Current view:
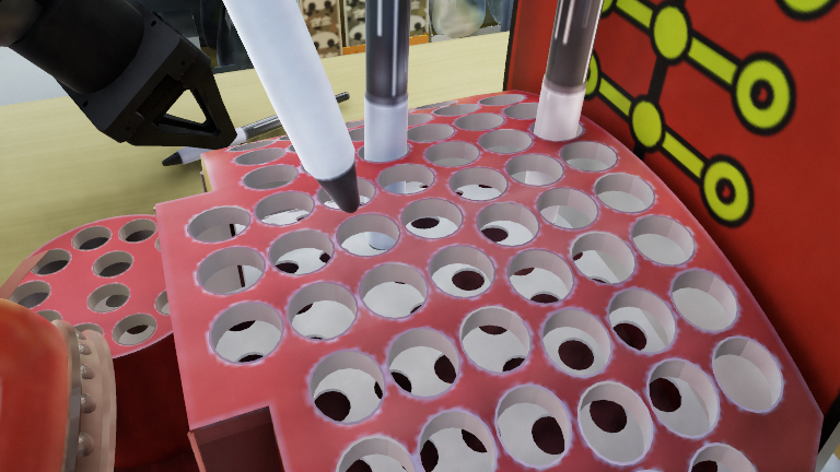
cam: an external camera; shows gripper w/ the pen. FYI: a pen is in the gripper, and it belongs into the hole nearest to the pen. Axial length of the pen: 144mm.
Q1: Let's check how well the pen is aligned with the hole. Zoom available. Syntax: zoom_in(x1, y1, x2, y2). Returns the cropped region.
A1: zoom_in(240, 60, 470, 290)
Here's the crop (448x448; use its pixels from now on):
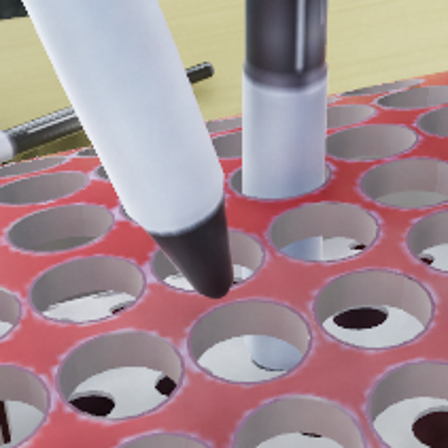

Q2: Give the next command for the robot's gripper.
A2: Swing the pen's back end 16° to the right, pivoting on its lower end. Move the pen 3.1 mm to the right. Then guide it straight in.
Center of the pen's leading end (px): (218, 291)
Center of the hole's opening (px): (251, 340)
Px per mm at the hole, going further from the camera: 6.1
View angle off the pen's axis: 53°
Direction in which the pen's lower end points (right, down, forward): [0.26, 0.70, 0.66]
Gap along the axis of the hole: 7.9 mm
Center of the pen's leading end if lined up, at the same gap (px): (248, 284)
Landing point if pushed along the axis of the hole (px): (222, 348)
